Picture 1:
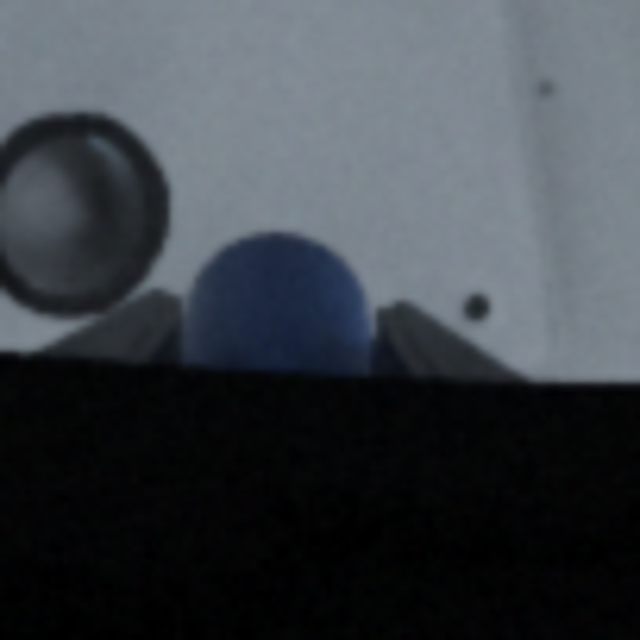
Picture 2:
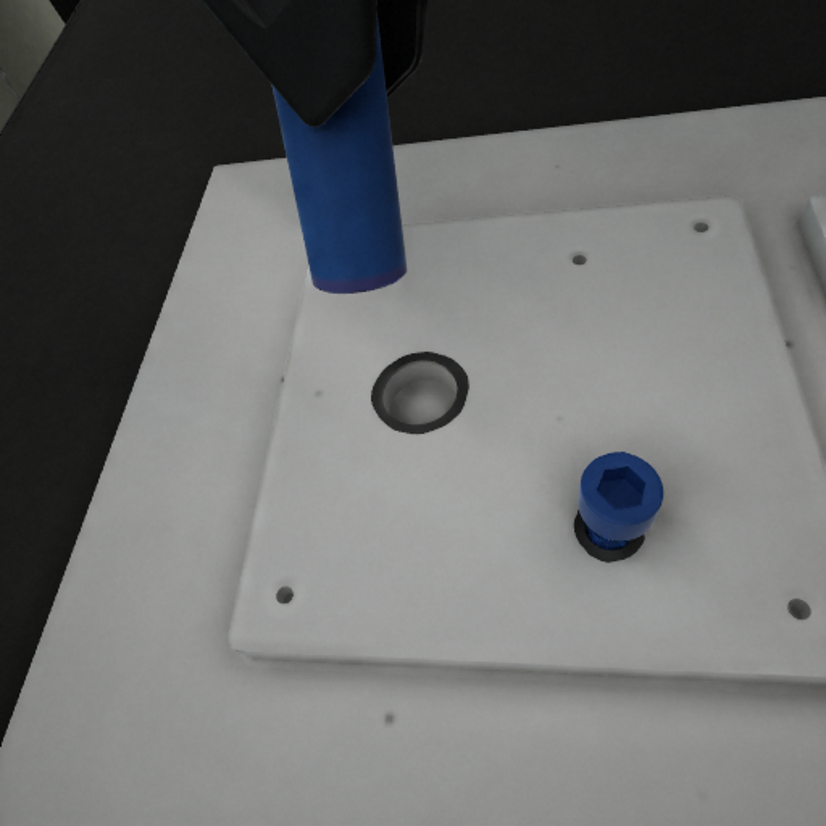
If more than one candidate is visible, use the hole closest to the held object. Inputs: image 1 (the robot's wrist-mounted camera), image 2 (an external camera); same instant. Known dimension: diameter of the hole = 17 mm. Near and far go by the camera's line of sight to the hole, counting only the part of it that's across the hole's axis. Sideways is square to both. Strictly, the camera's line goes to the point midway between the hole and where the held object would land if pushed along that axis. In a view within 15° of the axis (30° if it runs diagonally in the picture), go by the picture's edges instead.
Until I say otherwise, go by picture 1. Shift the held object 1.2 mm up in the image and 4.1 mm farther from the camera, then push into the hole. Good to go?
No. That move goes the wrong way. Swing the held object's back end 16° up in the image and 23° farther from the camera, pivoting on its leading end. Move the held object 1.2 mm up in the image and 4.1 mm closer to the camera. Then guide it straight in.
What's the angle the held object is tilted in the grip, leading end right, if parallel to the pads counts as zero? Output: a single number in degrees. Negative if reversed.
0
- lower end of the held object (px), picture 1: (276, 316)
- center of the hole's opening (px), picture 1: (73, 216)
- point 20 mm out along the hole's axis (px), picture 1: (153, 250)
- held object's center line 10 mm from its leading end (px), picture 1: (276, 351)
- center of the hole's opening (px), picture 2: (419, 391)
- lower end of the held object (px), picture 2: (360, 278)
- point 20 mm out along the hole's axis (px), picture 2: (402, 336)
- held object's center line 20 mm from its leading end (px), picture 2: (339, 149)
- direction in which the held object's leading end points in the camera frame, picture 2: [0.11, 0.86, 0.50]
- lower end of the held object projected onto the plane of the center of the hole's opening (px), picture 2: (403, 401)
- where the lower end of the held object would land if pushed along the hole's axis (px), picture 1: (102, 241)
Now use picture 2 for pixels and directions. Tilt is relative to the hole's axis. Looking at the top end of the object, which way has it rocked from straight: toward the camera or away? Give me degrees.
Away from the camera, 27°
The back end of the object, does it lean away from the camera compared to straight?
Yes
